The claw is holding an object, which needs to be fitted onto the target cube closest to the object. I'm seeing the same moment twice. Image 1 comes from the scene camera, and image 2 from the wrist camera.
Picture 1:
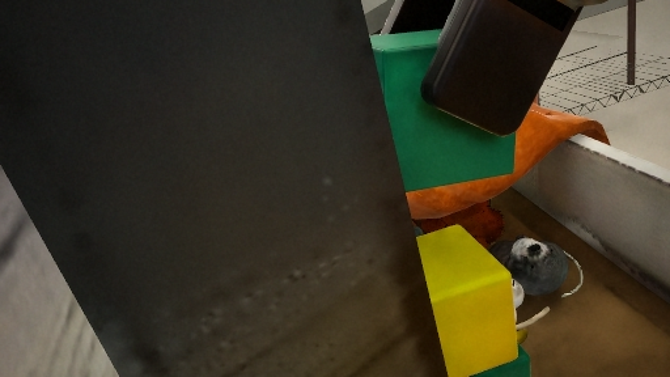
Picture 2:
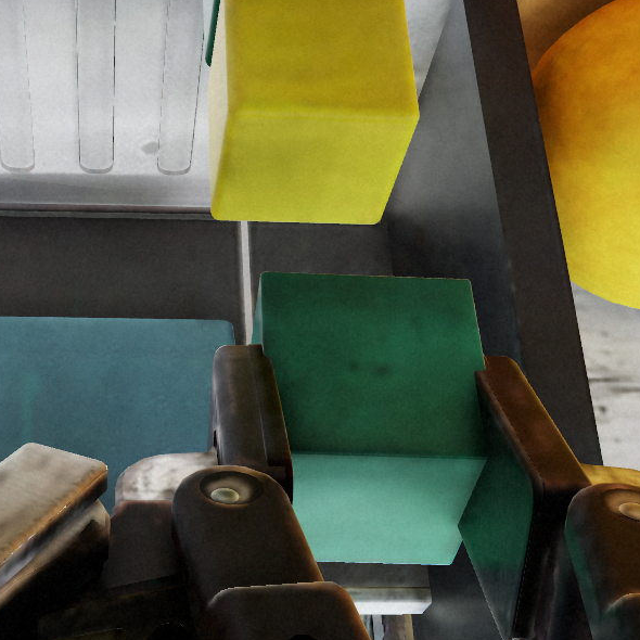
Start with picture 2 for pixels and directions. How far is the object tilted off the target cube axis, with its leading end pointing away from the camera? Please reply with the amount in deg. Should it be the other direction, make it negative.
10
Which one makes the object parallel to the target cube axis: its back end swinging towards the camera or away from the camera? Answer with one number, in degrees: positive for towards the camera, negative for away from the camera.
-10
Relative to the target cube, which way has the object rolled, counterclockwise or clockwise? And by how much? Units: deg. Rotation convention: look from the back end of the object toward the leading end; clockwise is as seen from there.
counterclockwise, 2 degrees
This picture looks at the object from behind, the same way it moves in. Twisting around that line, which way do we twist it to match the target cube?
Clockwise.
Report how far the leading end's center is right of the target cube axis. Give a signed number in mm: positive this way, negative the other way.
4.0
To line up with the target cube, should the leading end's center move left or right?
left
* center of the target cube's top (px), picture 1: [432, 260]
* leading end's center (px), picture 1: [424, 165]
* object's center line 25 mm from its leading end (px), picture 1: [423, 57]
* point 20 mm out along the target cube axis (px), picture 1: [421, 194]
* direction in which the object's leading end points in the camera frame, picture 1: [0.07, 0.93, 0.36]
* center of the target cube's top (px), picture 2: [309, 175]
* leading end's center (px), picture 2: [350, 337]
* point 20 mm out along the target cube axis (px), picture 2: [318, 284]
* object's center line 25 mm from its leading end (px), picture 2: [363, 485]
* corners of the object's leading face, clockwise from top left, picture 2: [260, 269], [471, 277], [429, 397], [243, 391]
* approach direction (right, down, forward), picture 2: [-0.02, -0.87, 0.48]
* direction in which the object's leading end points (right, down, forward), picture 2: [0.01, -0.78, 0.62]
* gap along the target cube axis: 29.5 mm
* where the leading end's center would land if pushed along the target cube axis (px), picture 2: [335, 173]
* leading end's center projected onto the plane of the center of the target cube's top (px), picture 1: [441, 266]
